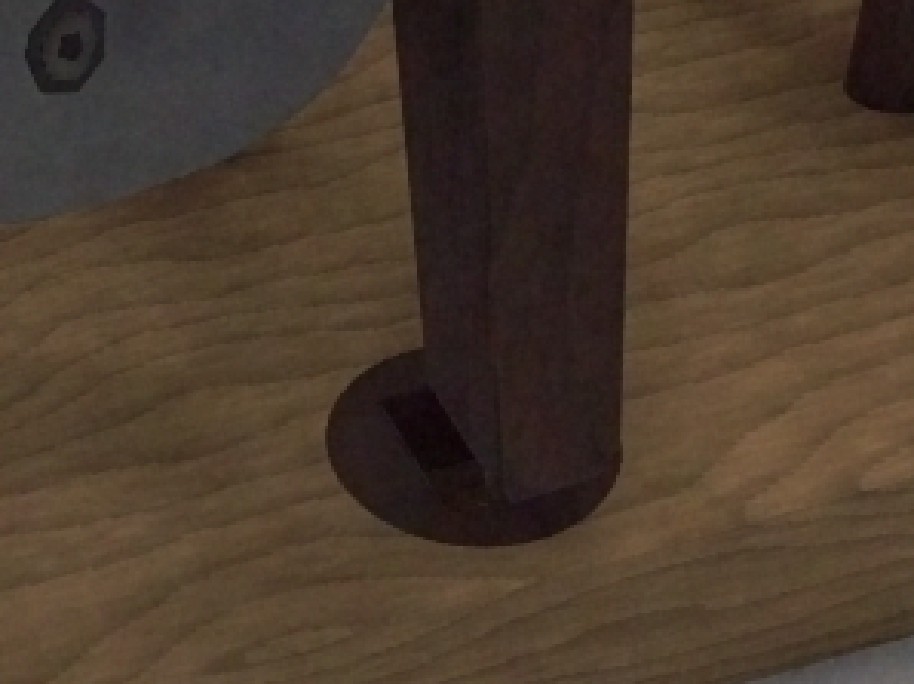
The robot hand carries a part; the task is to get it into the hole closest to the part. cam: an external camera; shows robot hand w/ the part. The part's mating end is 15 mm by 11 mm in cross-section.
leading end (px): [520, 443]
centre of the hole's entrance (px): [469, 437]
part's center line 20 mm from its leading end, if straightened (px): [529, 281]
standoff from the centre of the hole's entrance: 6.8 mm
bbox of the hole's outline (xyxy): [380, 371, 566, 510]
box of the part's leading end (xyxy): [439, 380, 608, 511]
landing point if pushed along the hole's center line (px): [517, 491]
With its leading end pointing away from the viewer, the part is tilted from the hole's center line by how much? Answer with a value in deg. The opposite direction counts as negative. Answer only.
2
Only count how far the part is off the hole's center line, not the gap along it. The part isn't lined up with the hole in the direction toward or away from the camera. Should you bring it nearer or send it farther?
Farther
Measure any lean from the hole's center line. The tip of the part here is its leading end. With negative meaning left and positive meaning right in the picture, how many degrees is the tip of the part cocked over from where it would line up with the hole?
3°
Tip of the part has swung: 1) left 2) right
2
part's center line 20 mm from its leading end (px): [514, 285]
